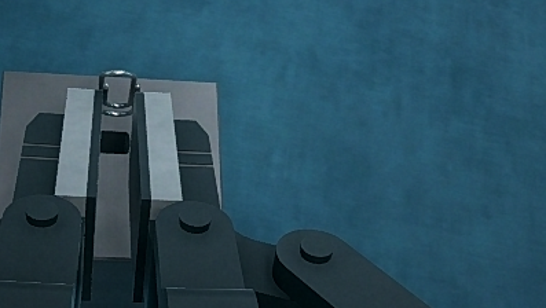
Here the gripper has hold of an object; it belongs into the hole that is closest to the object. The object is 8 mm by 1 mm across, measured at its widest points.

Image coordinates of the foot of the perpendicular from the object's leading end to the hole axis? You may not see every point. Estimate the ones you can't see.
[109, 92]
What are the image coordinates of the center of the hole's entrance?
[101, 141]
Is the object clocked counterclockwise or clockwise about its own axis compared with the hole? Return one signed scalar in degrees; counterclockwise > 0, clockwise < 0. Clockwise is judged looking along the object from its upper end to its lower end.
-1.1
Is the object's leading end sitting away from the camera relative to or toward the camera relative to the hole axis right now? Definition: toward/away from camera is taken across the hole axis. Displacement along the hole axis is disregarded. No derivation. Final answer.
Toward
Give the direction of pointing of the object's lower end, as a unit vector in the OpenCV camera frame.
[-0.08, 0.25, 0.96]
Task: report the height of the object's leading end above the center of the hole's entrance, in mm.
21.8
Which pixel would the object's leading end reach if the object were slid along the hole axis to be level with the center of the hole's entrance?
[108, 163]
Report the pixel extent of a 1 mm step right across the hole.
4.4
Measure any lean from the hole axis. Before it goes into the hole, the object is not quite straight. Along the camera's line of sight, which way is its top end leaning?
Toward the camera
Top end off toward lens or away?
toward
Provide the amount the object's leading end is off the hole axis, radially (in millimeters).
5.6
